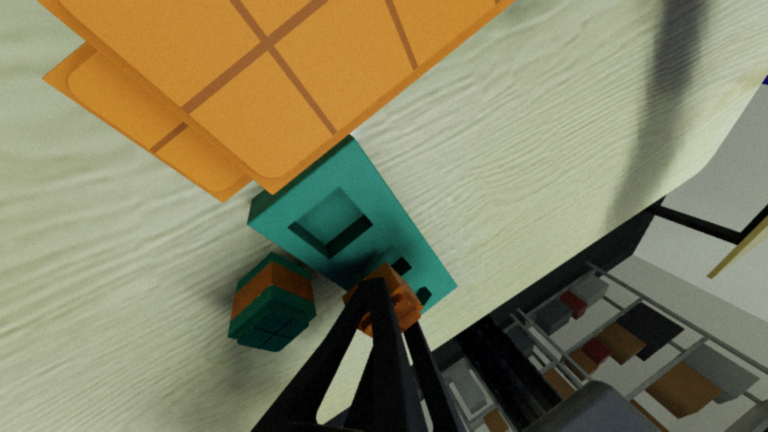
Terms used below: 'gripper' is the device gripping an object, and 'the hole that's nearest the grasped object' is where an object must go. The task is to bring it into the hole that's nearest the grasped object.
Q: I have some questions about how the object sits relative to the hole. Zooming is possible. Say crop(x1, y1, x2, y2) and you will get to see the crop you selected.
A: crop(280, 190, 460, 370)
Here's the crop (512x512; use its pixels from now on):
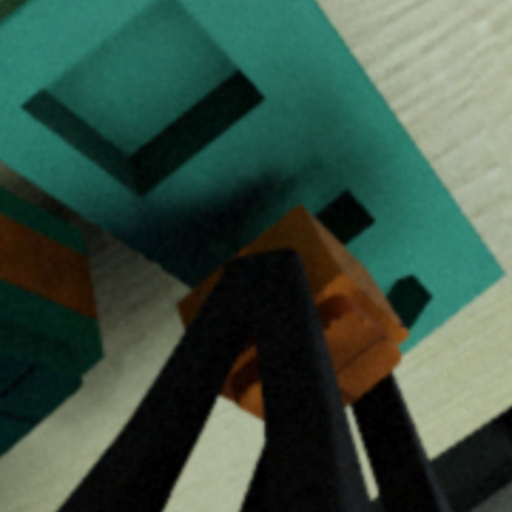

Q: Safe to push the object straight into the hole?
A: Not yet. Move the object 9 mm right and 6 mm to the far side. Then slide it straight in.

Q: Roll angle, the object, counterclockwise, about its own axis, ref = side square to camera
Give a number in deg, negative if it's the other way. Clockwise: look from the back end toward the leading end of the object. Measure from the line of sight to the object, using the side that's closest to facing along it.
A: +15.7

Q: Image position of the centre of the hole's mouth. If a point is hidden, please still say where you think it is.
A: (294, 232)

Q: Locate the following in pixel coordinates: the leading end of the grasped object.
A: (277, 284)

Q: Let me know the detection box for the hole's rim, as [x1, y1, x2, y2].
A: [202, 154, 376, 300]

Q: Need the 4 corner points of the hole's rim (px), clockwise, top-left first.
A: (202, 244), (316, 154), (376, 221), (276, 300)

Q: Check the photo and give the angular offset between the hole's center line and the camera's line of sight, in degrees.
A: 50.2

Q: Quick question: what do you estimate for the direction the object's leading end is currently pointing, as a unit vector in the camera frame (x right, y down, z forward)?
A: [-0.40, -0.49, 0.78]

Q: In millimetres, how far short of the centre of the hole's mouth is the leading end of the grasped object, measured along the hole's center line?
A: 16 mm
